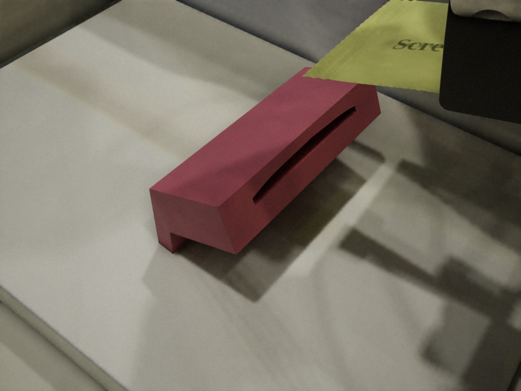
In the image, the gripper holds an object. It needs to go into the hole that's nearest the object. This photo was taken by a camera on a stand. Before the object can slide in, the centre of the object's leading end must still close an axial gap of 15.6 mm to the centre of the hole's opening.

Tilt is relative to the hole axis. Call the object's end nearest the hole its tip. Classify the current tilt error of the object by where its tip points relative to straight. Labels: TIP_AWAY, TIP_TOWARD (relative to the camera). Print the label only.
TIP_TOWARD

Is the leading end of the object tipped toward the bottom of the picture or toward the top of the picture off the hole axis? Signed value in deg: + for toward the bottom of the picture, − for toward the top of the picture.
-6

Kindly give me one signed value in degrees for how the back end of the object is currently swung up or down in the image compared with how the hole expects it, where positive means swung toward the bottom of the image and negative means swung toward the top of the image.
+6°

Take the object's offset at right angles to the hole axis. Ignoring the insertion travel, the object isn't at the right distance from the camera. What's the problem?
It's too close to the camera.

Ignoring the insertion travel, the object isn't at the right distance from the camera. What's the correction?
Move it farther from the camera.

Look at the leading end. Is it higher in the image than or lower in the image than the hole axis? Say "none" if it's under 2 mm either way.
higher

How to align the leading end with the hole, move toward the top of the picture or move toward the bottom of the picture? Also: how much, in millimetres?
down, 38.2 mm
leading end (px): (350, 33)
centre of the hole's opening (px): (308, 148)
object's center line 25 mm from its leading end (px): (426, 42)
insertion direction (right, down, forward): [-0.73, -0.17, 0.66]
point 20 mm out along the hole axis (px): (356, 155)
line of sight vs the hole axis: 53°
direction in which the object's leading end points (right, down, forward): [-0.81, -0.26, 0.53]
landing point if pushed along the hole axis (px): (311, 34)
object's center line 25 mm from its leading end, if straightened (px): (423, 31)
